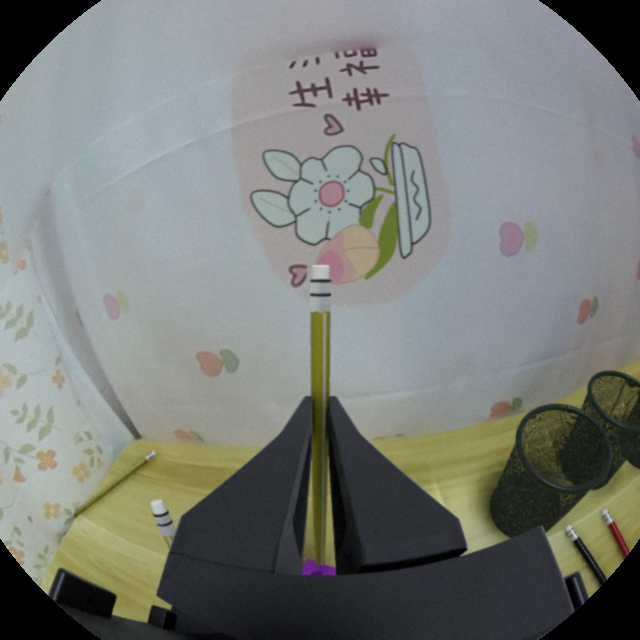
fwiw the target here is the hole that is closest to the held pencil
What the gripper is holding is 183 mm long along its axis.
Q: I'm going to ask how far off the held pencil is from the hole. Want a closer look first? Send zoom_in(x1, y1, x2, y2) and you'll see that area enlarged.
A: zoom_in(260, 510, 360, 610)
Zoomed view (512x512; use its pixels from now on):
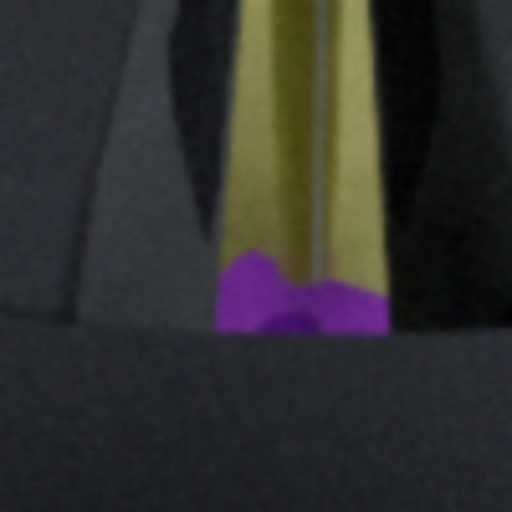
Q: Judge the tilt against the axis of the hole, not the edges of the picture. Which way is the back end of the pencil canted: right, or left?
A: It's canted right.
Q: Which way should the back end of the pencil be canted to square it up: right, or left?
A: It should be canted left.
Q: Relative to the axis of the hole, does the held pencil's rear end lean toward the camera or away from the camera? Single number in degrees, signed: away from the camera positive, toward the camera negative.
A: -16.5
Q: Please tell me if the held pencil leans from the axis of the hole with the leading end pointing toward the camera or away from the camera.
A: Away
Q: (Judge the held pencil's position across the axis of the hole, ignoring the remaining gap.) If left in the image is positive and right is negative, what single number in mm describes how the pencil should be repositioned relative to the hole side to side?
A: +3.5 mm
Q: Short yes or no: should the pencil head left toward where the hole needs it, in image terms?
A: Yes
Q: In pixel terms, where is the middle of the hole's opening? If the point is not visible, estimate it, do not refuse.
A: (290, 331)
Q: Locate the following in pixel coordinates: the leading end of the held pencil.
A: (305, 265)
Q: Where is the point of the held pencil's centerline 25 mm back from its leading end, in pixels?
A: (305, 173)
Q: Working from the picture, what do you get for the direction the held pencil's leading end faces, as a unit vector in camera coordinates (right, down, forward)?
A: [0.00, 0.99, 0.15]
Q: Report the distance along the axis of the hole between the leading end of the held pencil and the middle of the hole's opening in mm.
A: 13.9 mm
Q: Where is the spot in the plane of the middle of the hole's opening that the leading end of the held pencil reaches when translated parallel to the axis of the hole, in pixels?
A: (316, 327)
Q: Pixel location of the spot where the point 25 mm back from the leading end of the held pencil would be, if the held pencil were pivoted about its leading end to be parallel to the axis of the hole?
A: (283, 136)
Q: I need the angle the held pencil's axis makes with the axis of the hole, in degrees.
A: 17.0°
